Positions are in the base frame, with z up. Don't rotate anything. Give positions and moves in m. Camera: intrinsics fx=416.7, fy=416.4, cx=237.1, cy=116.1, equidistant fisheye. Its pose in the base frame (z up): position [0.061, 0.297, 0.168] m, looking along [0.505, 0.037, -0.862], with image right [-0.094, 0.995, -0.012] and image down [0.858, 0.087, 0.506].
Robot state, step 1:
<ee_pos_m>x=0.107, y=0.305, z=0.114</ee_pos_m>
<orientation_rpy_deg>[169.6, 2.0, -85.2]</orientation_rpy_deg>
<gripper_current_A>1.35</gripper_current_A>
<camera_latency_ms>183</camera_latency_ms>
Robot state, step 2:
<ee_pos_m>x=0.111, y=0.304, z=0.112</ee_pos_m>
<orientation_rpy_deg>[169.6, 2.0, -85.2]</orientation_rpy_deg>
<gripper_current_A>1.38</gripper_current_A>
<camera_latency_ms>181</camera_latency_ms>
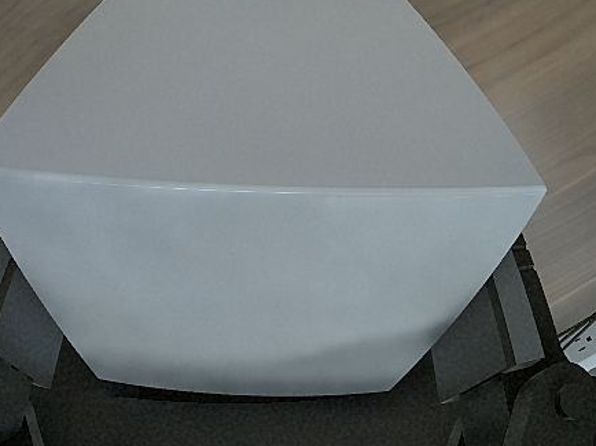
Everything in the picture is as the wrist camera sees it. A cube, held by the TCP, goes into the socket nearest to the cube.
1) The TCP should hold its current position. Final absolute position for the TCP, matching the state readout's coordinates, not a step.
x=0.111, y=0.304, z=0.112
